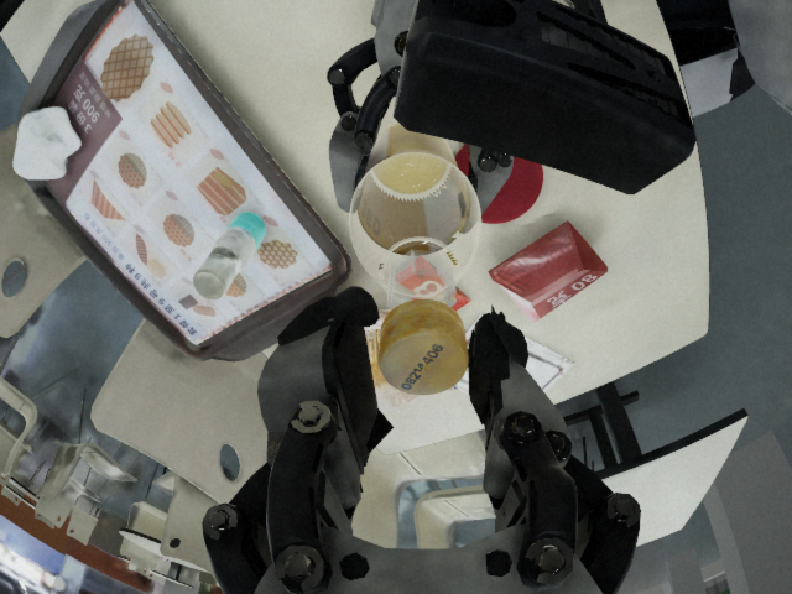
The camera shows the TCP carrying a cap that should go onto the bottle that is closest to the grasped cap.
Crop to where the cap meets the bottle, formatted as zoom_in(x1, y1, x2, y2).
zoom_in(340, 230, 520, 410)
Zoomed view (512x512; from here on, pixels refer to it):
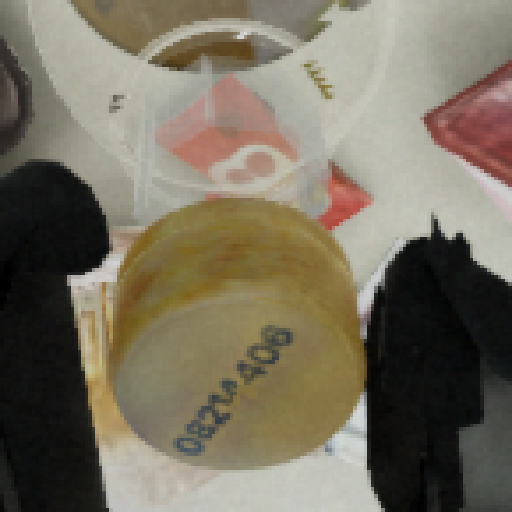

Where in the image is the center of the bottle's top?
[231, 197]

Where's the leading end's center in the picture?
[234, 293]

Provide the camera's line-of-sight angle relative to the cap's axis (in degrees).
39°

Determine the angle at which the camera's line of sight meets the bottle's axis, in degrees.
38°

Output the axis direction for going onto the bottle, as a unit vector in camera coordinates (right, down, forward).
[0.02, -0.60, 0.80]

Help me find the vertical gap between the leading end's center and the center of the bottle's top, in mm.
4.0 mm

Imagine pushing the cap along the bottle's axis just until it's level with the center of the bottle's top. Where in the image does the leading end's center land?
[233, 271]

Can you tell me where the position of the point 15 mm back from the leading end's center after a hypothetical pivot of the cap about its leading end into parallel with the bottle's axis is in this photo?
[238, 384]

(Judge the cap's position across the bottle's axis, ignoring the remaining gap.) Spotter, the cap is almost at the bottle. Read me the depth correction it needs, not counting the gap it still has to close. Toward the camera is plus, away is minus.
+11.7 mm

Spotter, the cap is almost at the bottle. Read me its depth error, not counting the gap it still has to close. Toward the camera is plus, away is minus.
-11.7 mm
